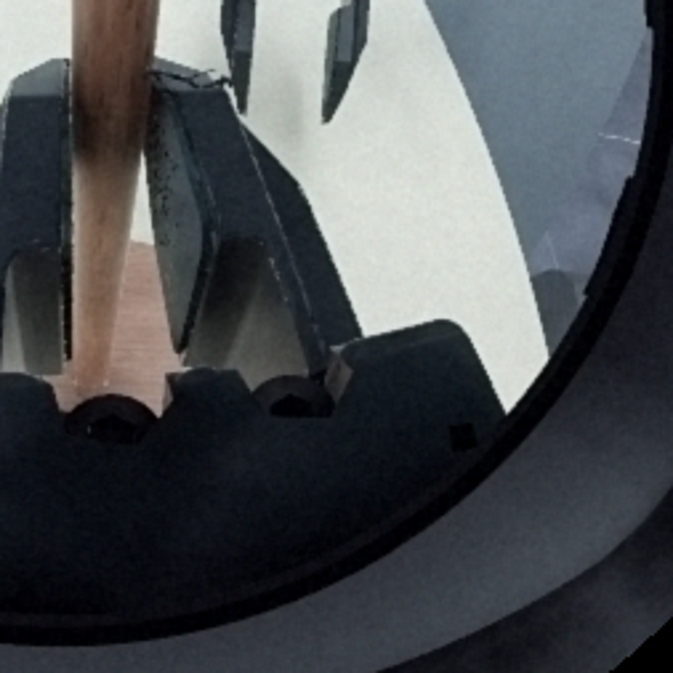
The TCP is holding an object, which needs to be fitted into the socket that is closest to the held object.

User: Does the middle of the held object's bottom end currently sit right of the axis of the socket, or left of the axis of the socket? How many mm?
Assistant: Right, 0.3 mm
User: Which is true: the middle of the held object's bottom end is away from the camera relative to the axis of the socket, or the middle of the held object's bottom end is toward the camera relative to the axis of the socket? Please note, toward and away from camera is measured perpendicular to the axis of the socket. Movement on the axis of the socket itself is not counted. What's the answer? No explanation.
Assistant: Away
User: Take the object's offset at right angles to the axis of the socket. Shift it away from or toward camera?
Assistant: Toward
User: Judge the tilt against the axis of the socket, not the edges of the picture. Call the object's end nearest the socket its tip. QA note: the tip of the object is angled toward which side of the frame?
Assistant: Left
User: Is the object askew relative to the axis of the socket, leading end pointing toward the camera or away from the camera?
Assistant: Away
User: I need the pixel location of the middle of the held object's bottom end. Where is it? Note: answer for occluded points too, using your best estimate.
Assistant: (91, 373)
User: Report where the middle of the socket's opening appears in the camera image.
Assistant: (90, 382)
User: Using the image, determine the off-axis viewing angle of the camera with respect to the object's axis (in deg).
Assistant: 16 degrees
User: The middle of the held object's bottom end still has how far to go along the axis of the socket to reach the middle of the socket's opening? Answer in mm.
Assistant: 4.0 mm
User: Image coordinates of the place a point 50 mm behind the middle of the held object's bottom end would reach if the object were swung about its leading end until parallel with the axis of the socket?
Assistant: (89, 301)
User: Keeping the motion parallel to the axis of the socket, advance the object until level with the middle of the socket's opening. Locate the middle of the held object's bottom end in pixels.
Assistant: (91, 378)
